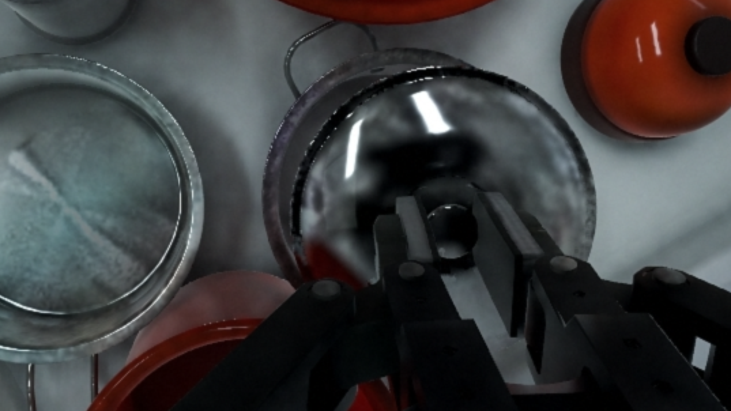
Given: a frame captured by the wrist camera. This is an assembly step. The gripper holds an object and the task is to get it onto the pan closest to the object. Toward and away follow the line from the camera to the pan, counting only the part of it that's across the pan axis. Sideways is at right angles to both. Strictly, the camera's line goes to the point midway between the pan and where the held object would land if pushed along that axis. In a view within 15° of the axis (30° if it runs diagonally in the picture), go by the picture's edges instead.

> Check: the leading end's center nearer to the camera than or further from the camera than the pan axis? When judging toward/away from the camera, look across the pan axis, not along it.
further
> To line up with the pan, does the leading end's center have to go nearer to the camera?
yes
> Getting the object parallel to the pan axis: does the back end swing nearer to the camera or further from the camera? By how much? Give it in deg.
further, 6°
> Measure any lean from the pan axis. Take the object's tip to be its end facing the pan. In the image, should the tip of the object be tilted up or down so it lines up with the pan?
down
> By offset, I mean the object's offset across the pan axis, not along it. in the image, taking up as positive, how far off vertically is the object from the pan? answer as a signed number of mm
-3.7 mm
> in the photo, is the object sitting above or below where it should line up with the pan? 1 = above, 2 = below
2
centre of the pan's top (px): (408,194)
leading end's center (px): (442,219)
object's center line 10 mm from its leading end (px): (449,228)
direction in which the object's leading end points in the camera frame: [0.00, -0.15, 0.99]
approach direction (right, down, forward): [-0.17, -0.02, 0.99]
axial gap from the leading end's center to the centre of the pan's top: 25.0 mm
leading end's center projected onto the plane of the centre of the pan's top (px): (415,208)
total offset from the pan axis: 5.3 mm
